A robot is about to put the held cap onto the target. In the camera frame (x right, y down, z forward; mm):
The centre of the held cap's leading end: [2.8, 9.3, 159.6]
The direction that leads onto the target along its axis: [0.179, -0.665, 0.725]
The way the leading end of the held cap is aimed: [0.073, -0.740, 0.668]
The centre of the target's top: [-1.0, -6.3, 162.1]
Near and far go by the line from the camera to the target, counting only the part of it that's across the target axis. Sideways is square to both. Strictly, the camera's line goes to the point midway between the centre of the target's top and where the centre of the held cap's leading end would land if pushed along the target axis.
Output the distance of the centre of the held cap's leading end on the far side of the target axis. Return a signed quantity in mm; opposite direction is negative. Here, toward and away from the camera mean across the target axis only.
9

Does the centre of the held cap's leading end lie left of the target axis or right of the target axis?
right

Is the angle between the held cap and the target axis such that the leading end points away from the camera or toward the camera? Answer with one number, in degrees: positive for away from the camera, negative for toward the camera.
-4

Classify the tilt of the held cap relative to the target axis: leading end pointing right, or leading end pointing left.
left
